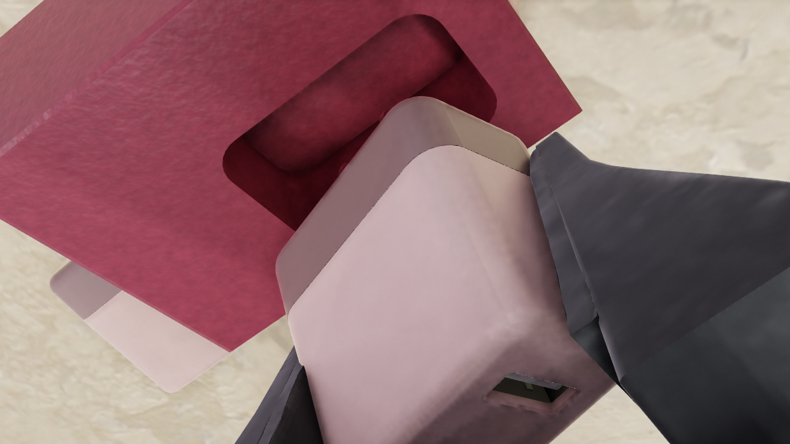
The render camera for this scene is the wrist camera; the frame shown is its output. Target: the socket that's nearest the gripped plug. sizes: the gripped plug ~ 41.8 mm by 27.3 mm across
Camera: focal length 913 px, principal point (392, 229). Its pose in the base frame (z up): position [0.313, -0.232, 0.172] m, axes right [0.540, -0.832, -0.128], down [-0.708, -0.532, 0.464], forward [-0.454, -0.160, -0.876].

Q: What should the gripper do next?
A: Turn the gripped plug 20° clockwise, as seen from its rear end. Then slide it straight in.
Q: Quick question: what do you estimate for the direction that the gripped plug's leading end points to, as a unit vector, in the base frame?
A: [0.03, 0.47, -0.88]
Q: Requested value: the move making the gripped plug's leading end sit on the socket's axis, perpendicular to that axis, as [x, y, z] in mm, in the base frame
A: [-0.8, 0.2, 0.1]
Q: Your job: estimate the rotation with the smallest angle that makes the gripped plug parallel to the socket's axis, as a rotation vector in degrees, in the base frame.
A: [1, 0, 0]
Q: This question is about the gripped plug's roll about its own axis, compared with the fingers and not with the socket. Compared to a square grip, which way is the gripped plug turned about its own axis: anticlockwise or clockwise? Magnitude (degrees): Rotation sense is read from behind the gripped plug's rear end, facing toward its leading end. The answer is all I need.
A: 15° anticlockwise
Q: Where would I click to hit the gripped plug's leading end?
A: (370, 141)
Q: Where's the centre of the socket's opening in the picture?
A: (363, 135)
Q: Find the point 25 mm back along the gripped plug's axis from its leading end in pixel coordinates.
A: (410, 240)
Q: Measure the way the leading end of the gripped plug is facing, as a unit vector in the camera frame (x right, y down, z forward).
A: [-0.26, -0.68, 0.68]
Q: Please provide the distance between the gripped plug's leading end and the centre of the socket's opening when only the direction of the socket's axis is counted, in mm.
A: 3
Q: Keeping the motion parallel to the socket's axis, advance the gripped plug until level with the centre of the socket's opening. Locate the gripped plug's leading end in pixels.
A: (366, 132)
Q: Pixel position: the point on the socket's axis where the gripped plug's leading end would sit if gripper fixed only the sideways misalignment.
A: (367, 144)
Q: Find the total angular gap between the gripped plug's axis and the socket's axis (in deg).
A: 1
